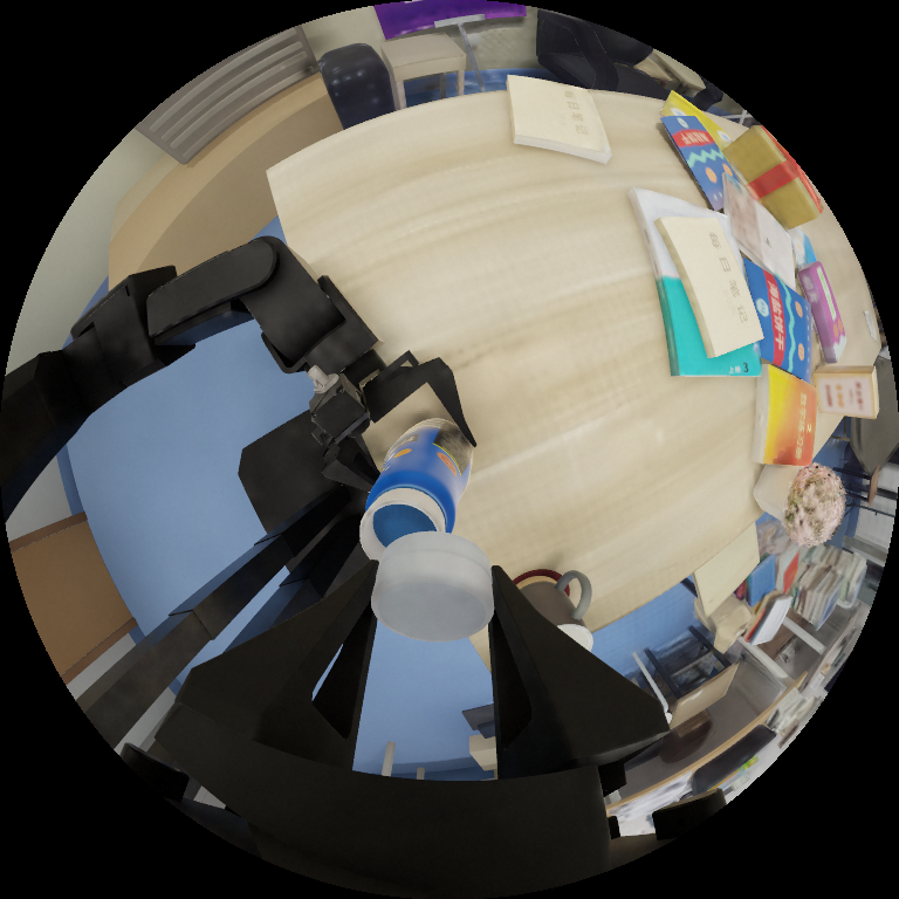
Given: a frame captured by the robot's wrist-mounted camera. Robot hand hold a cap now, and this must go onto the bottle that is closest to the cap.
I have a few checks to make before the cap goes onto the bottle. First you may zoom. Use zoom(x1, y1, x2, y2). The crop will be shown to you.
zoom(300, 410, 580, 690)
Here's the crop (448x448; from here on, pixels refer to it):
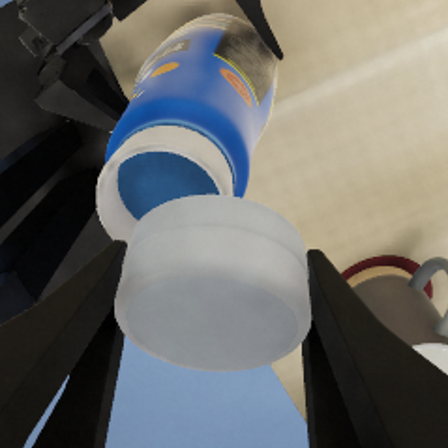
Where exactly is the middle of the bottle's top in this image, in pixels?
(161, 208)
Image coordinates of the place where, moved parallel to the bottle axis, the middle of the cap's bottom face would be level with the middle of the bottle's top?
(219, 235)
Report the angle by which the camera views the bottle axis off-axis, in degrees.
27°
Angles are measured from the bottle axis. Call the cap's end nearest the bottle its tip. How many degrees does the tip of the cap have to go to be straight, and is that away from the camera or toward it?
17°, away from the camera
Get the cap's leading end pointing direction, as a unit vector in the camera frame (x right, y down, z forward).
[0.02, -0.44, 0.90]
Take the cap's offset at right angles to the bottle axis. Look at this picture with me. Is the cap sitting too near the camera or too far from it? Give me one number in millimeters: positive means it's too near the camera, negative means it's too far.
-3.9 mm
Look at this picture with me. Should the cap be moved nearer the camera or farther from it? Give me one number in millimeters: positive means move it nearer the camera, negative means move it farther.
+3.9 mm
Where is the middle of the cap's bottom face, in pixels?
(217, 258)
